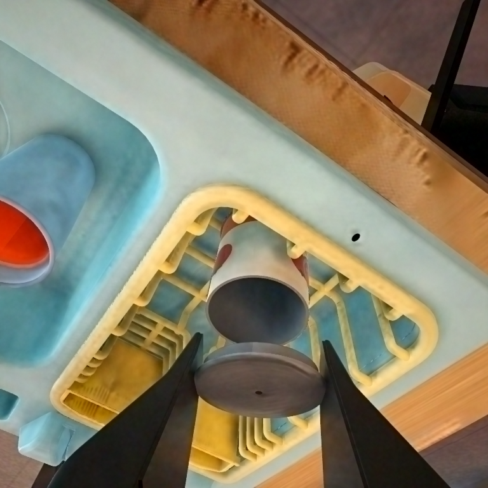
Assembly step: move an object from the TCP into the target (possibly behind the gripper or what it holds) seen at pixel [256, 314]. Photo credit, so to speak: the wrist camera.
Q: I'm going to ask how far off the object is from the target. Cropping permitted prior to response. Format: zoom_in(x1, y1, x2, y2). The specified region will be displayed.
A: zoom_in(120, 190, 370, 440)
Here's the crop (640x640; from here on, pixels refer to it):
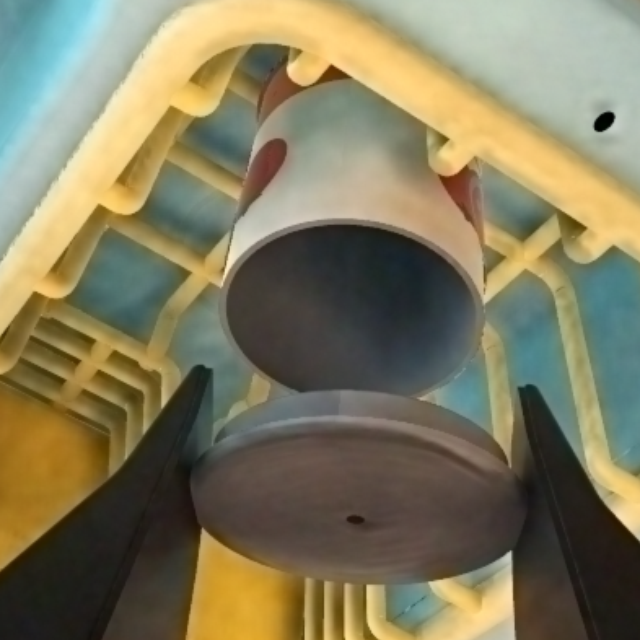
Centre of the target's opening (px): (350, 318)
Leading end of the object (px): (359, 467)
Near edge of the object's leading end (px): (366, 389)
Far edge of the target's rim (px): (344, 402)
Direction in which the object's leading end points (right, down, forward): [0.08, -0.73, 0.68]
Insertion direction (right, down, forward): [0.08, -0.59, 0.80]
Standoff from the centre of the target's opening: 35.4 mm
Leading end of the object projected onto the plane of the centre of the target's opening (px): (370, 290)
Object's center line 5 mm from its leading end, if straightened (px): (357, 497)

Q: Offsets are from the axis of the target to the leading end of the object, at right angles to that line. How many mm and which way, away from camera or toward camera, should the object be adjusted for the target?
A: 6.8 mm away from the camera.

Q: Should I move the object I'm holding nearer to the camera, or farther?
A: I should move it farther.

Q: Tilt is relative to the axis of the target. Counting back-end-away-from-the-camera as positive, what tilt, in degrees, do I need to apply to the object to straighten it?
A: -10 degrees

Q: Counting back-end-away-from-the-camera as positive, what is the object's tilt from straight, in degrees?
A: 10 degrees

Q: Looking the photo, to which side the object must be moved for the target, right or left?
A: Left

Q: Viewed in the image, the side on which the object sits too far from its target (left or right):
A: Right
